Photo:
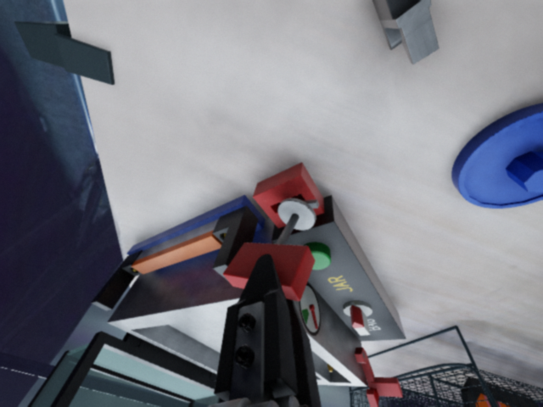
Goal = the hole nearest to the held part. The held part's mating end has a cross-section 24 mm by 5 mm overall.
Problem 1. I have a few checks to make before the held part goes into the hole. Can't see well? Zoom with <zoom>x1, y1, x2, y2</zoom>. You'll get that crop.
<zoom>240, 180, 360, 300</zoom>
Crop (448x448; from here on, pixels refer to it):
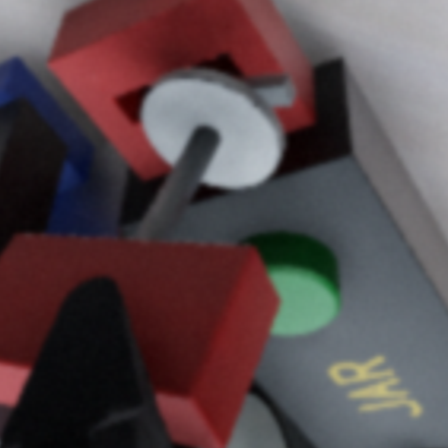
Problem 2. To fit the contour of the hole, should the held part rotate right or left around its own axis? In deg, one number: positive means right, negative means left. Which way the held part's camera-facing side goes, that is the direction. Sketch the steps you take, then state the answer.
Across its leading end, its midline runs from (182, 87) to (294, 78)
Matched to the hole, that would run from (185, 92) to (292, 72)
So it's rolled about 7° right
Final answer: -7
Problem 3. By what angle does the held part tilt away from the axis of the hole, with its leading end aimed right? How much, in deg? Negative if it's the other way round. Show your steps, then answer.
Leading end at (236, 83)
30 mm back along its center line: (174, 196)
If it were straight, that would be at (229, 202)
The difference has a component of 55.3 px left
At about 6.26 px/mm, that's 55.3 / 6.26 = 8.8 mm
Its rear end leans asin(8.8 / 30) = 17° that way, so its leading end points right
Final answer: 17
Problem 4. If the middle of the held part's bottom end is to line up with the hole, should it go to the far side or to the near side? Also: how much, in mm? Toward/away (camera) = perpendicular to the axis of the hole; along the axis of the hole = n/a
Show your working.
Leading end at (236, 83), hole at (178, 90)
Gap along the axis ≈ 8.3 mm
Pushed straight in, it lands at (237, 56)
Its miss has a component of 39.4 px to the near side
Scale that way ≈ 3.87 px/mm
Offset = 39.4 / 3.87 = 10.2 mm
Final answer: Far side, 10.2 mm
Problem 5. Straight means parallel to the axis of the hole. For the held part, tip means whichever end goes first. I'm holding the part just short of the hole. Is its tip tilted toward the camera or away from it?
Toward the camera.
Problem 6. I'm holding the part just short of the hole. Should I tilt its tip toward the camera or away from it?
Away from the camera.
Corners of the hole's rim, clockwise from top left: (113, 98), (227, 53), (246, 81), (132, 123)
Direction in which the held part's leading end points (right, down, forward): [0.43, -0.62, 0.65]
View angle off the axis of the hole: 40°
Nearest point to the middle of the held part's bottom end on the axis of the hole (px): (174, 117)
